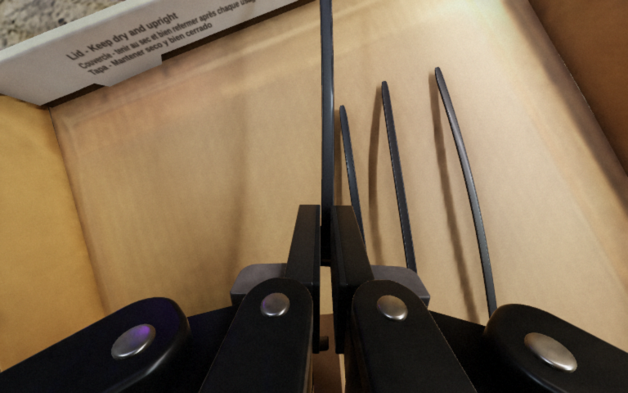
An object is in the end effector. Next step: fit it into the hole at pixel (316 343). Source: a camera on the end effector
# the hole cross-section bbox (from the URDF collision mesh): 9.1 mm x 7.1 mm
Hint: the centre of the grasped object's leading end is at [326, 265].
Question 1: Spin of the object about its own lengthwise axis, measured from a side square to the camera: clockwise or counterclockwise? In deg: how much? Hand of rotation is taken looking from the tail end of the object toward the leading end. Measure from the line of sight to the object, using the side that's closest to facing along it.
10° clockwise

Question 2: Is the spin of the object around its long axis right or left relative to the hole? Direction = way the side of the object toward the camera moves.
Left

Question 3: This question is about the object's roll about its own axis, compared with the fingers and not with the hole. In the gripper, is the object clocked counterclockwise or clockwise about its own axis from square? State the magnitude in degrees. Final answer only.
12° clockwise

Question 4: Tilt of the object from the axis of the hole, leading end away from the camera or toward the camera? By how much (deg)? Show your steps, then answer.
If it were straight, the object would be seen about 66° from end-on
It's seen about 75° from end-on
Its tail end leans 75 - 66 = 9° away from the camera, so its leading end points toward the camera
So: 9° toward
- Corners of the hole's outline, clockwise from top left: [304, 337], [328, 335], [328, 350], [303, 352]
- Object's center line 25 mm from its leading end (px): [325, 194]
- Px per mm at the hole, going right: 2.7
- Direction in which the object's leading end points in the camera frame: [0.02, 1.00, -0.04]
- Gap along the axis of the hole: 28.9 mm
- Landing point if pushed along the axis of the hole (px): [335, 340]
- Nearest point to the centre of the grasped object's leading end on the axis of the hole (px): [306, 268]
